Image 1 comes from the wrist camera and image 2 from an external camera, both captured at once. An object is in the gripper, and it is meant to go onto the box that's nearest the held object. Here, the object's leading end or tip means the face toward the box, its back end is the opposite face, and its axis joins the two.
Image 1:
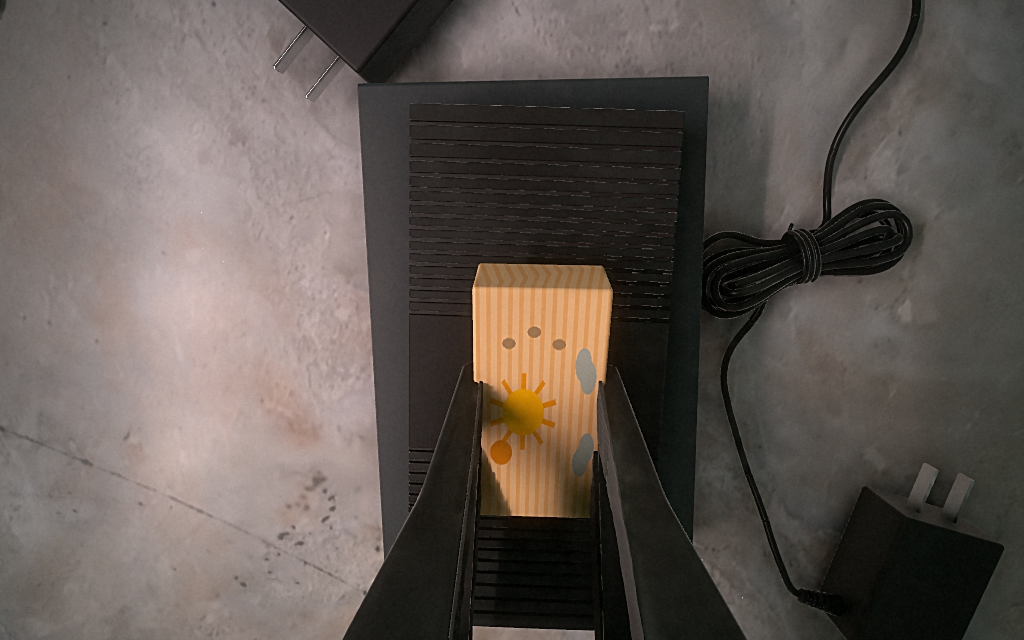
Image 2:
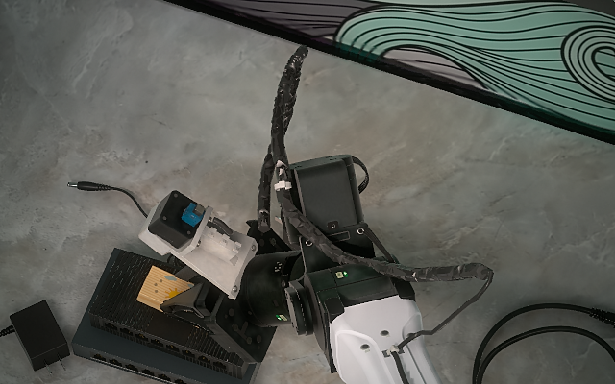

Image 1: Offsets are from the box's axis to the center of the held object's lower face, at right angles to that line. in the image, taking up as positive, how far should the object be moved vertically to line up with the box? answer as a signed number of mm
-4.9 mm
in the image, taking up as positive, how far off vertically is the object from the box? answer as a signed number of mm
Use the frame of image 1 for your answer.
+4.9 mm
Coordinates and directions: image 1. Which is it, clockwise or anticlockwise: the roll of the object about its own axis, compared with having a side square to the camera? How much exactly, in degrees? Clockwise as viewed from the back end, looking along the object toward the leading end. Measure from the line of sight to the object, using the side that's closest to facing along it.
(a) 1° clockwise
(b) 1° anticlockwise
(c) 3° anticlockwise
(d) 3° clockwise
d
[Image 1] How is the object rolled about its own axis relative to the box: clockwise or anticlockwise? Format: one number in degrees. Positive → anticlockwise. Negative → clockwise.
1
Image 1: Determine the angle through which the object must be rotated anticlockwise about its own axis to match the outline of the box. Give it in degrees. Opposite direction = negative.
-1
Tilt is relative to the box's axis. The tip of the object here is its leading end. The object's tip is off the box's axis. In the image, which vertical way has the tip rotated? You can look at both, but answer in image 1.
Up
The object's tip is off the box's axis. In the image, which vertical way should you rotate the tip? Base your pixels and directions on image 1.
Down
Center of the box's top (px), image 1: [536, 387]
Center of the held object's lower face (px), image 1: [537, 376]
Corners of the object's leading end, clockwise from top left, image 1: [478, 262], [603, 264], [587, 475], [480, 472]
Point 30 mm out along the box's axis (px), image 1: [539, 426]
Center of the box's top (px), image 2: [180, 306]
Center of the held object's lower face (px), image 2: [174, 300]
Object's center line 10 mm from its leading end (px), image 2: [176, 296]
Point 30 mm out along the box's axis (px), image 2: [178, 290]
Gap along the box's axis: 8.1 mm
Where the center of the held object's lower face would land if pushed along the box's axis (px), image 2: [174, 305]
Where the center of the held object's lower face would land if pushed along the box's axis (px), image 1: [536, 368]
